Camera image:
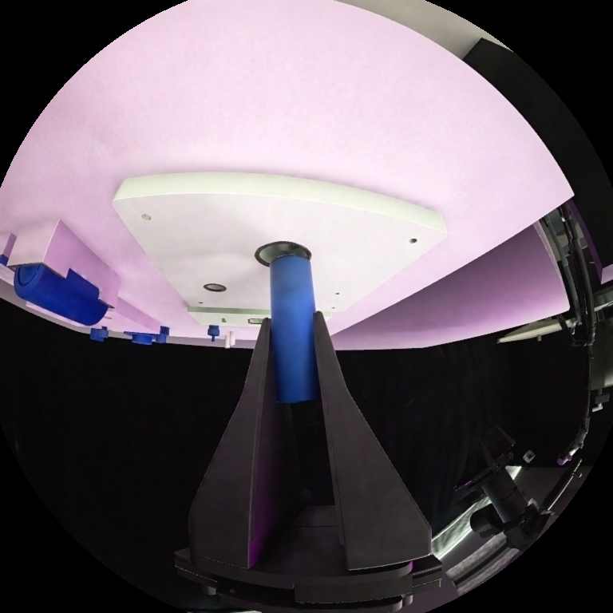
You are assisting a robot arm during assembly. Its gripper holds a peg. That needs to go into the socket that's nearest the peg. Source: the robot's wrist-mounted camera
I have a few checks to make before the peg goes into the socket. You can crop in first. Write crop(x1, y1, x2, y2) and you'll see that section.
crop(170, 190, 400, 420)
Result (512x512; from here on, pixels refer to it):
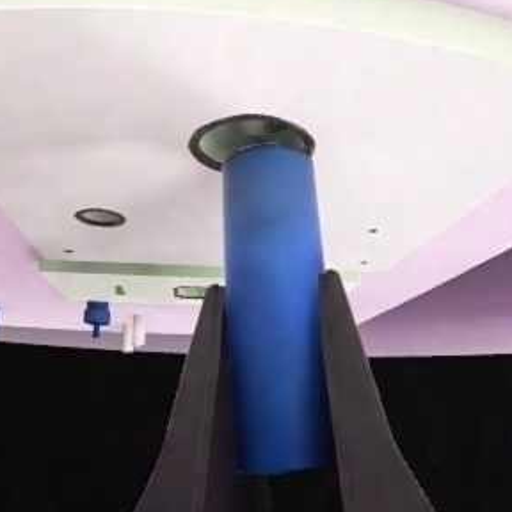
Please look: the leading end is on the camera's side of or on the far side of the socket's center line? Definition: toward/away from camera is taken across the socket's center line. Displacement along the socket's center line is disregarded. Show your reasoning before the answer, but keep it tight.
Leading end at (267, 166), socket at (251, 148)
Gap along the axis ≈ 2.7 mm
Pushed straight in, it lands at (267, 153)
Its miss has a component of 4.6 px away from the camera
Scale that way ≈ 2.73 px/mm
Offset = 4.6 / 2.73 = 1.7 mm
Answer: far side
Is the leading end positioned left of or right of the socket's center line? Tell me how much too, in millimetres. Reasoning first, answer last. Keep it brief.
Leading end at (267, 166), socket at (251, 148)
Gap along the axis ≈ 2.7 mm
Pushed straight in, it lands at (267, 153)
Its miss has a component of 16.1 px right
Scale that way ≈ 5.75 px/mm
Offset = 16.1 / 5.75 = 2.8 mm
Answer: right, 2.8 mm
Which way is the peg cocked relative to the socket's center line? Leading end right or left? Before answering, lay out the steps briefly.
Leading end at (267, 166)
30 mm back along its center line: (279, 338)
If it were straight, that would be at (268, 340)
The difference has a component of 11.0 px right
At about 6.48 px/mm, that's 11.0 / 6.48 = 1.7 mm
Its rear end leans asin(1.7 / 30) = 3° that way, so its leading end points left
Answer: left
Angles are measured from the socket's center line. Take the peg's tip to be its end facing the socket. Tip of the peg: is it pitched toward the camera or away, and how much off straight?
Away, 4°
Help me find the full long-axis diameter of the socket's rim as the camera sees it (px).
105 px
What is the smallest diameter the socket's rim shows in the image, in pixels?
50 px
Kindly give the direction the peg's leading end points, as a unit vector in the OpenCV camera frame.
[-0.09, -0.94, 0.34]
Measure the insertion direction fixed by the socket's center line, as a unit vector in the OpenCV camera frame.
[-0.03, -0.96, 0.28]
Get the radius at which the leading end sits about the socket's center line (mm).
3.3 mm
